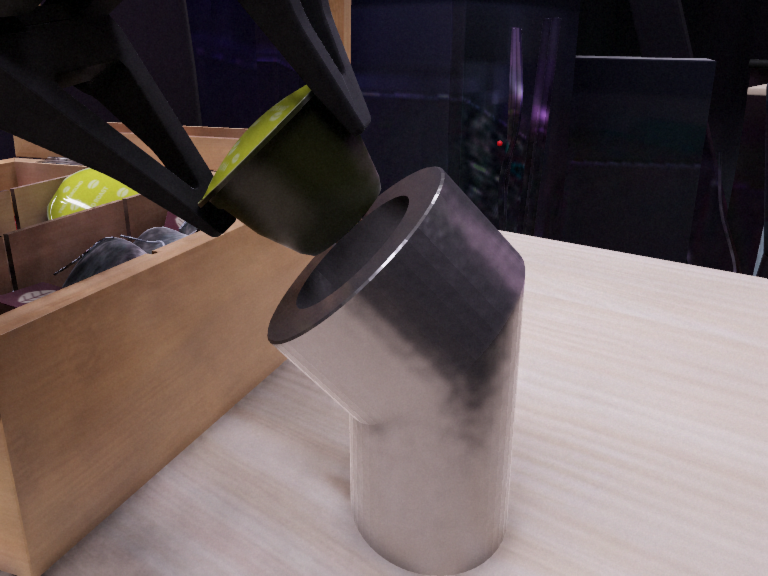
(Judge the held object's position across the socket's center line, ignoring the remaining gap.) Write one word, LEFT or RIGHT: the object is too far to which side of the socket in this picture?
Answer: RIGHT

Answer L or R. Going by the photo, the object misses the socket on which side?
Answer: R

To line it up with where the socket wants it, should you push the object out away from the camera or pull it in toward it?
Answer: Pull in

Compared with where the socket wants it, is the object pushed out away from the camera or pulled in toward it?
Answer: Pushed out

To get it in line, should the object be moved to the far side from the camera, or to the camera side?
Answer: To the camera side, 7.0 mm.
